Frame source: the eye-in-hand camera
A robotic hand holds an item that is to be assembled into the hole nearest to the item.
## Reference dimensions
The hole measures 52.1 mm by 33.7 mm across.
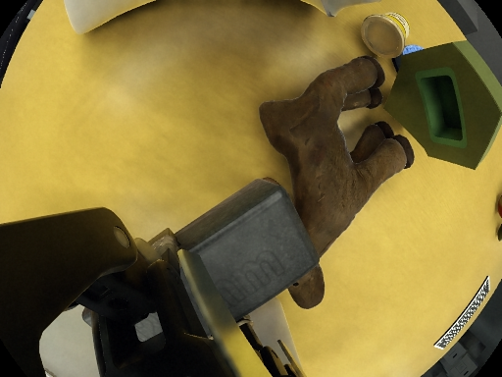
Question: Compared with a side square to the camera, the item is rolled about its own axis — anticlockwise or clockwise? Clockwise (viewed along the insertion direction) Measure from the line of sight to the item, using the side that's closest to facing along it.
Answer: Clockwise
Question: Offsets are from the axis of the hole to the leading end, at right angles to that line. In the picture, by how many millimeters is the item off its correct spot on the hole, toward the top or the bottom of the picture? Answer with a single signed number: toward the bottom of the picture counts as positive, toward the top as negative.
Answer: +11 mm
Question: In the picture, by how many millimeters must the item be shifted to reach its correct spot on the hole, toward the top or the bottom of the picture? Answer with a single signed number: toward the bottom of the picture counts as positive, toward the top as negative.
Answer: -11 mm
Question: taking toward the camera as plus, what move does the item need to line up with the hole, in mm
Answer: -3 mm
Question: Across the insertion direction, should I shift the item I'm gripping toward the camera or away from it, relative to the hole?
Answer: I should shift it away from the camera.
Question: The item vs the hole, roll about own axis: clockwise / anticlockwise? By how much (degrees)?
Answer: 0 deg
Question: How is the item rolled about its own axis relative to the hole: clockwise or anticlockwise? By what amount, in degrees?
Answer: 0 deg
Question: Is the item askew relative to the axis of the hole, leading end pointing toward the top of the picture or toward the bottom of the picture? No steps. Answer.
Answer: Up
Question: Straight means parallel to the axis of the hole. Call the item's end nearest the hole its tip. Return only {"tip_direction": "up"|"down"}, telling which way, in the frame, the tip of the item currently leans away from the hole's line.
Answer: {"tip_direction": "up"}
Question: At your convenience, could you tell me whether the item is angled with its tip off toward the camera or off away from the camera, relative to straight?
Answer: Away
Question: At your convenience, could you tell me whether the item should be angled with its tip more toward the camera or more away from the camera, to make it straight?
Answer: Toward
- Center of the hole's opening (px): [442, 108]
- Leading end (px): [292, 218]
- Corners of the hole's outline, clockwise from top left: [418, 78], [450, 74], [463, 141], [433, 136]
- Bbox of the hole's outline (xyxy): [418, 74, 463, 141]
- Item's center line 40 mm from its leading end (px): [228, 263]
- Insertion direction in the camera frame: [0.89, -0.46, -0.06]
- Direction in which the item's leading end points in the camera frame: [0.82, -0.55, 0.16]
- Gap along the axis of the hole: 151 mm
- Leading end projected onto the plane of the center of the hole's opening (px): [451, 119]
